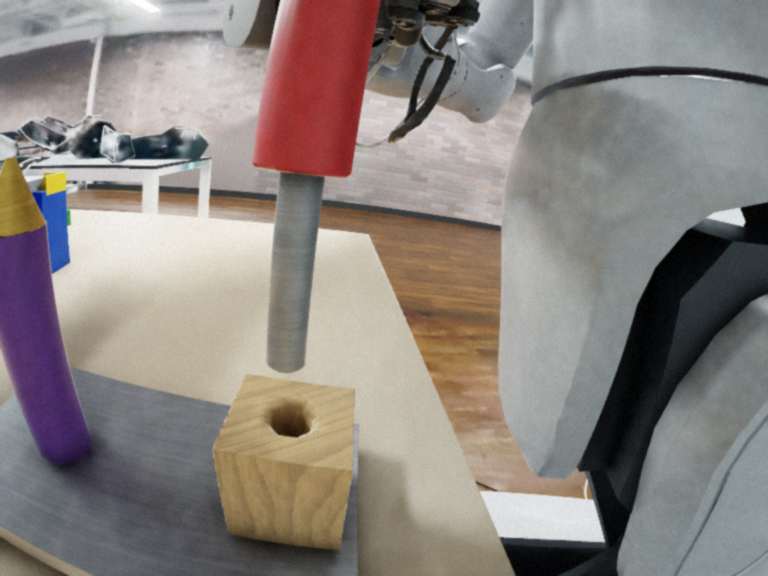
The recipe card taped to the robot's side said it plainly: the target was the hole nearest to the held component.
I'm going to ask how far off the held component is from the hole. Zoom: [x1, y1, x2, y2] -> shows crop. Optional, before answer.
[70, 170, 380, 480]
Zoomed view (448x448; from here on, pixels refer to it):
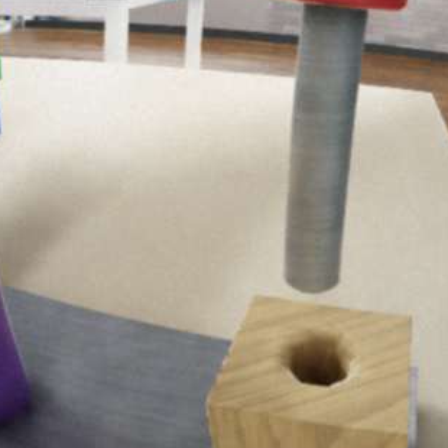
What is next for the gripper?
Swing the held component's top 3° to the near side, pivoting on its lower end. Move the held component 2 mm right. Then guide it straight in.
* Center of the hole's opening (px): (319, 356)
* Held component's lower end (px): (311, 280)
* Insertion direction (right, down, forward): [-0.16, 0.93, 0.34]
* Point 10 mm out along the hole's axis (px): (321, 307)
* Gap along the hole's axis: 15 mm
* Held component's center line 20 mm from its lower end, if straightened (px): (319, 154)
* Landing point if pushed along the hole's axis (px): (309, 355)
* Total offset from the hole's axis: 2 mm
